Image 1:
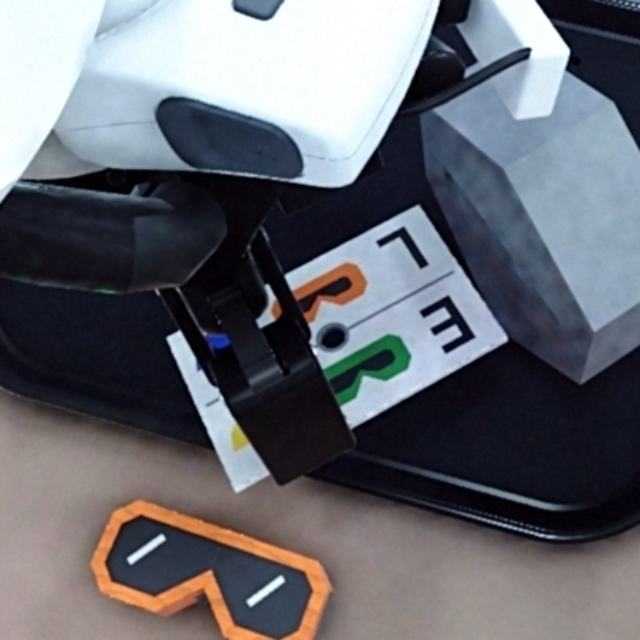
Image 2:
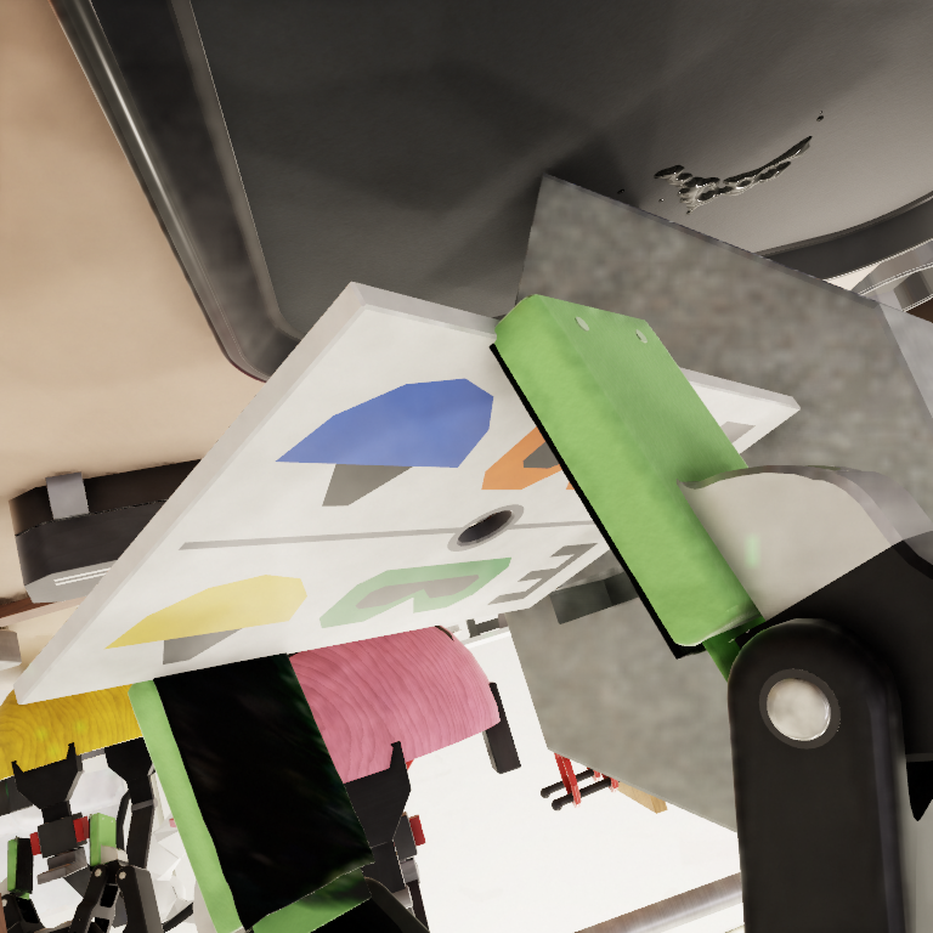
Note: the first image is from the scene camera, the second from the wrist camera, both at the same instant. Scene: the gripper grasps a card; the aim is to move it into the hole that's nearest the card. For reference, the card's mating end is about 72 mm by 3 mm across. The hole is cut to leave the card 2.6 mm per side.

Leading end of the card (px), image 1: [461, 269]
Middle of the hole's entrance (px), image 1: [499, 245]
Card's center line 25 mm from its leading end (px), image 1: [404, 300]
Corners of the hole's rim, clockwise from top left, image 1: [443, 164], [560, 322], [558, 329], [443, 174]
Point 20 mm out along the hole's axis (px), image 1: [455, 273]
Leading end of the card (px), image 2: [647, 512]
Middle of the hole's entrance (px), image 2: [687, 559]
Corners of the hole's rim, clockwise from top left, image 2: [548, 592], [853, 475], [871, 516], [559, 625]
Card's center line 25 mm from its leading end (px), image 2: [583, 515]
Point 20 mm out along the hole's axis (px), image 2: [639, 570]
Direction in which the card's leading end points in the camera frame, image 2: [0.62, 0.02, 0.78]
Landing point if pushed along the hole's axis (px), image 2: [683, 507]
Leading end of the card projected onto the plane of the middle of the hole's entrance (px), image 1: [494, 249]
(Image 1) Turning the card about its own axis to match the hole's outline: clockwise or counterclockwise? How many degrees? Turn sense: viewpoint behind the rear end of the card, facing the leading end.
13° clockwise
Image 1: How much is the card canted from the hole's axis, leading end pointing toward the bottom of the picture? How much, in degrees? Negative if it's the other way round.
4
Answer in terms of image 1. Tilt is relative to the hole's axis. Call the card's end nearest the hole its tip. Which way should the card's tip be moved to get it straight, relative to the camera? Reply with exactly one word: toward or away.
away
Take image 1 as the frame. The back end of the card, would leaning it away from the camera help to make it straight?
No
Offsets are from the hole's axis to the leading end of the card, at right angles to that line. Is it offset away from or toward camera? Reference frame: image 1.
Away
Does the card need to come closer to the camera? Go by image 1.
Yes.
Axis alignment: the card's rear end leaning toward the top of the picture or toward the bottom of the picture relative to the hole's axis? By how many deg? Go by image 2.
2° up
